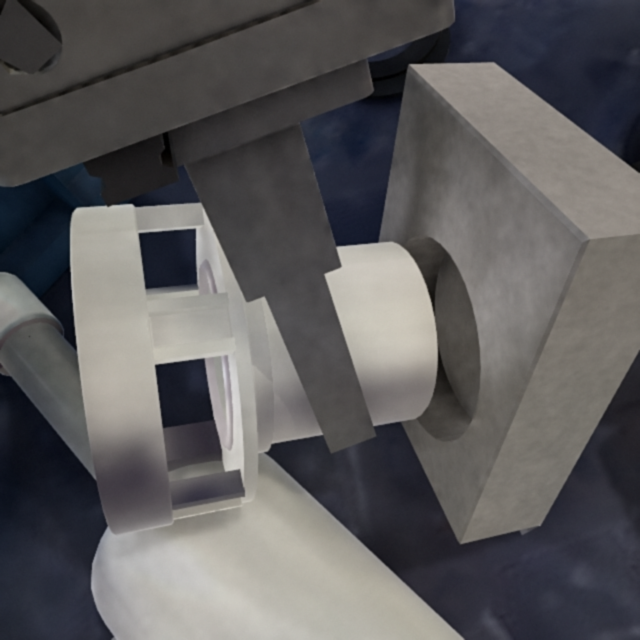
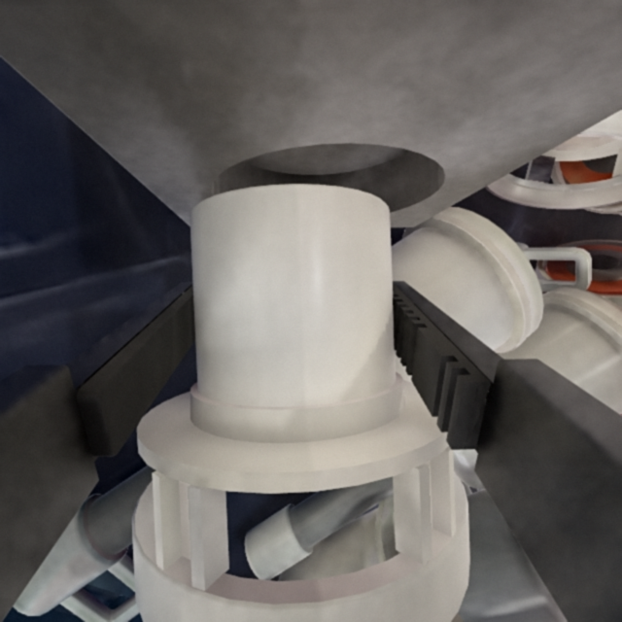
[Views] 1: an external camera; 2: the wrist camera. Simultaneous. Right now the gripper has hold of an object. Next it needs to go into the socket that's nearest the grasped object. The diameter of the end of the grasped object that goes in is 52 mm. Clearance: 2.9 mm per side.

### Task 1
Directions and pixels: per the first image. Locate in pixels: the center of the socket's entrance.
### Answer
(427, 338)

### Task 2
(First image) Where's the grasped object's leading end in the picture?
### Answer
(398, 330)

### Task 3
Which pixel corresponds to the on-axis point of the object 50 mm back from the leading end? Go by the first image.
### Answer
(228, 352)

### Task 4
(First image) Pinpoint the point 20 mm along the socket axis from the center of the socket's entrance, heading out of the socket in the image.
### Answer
(360, 348)

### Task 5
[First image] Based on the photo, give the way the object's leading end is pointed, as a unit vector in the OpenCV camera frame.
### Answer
[0.96, -0.12, 0.26]

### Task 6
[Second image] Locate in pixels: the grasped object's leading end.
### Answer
(291, 217)

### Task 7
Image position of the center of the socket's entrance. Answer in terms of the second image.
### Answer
(326, 195)

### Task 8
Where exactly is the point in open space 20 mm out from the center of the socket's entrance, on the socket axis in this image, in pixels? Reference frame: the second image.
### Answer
(329, 272)

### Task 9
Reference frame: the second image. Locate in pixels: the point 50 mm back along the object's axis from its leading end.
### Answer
(298, 401)

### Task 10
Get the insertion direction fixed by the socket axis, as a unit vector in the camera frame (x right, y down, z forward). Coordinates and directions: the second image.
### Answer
[-0.04, -1.00, -0.02]

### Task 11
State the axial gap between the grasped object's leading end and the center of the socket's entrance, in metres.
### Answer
0.005 m

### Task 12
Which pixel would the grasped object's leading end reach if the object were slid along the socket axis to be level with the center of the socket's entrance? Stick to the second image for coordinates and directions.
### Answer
(290, 201)

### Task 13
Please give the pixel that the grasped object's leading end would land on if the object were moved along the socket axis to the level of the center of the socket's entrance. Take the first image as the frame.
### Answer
(412, 328)

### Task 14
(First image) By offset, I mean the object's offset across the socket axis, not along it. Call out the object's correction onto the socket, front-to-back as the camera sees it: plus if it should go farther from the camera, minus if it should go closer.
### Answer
-10 mm

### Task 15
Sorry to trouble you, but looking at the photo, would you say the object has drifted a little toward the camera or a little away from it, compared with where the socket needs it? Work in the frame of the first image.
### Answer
away
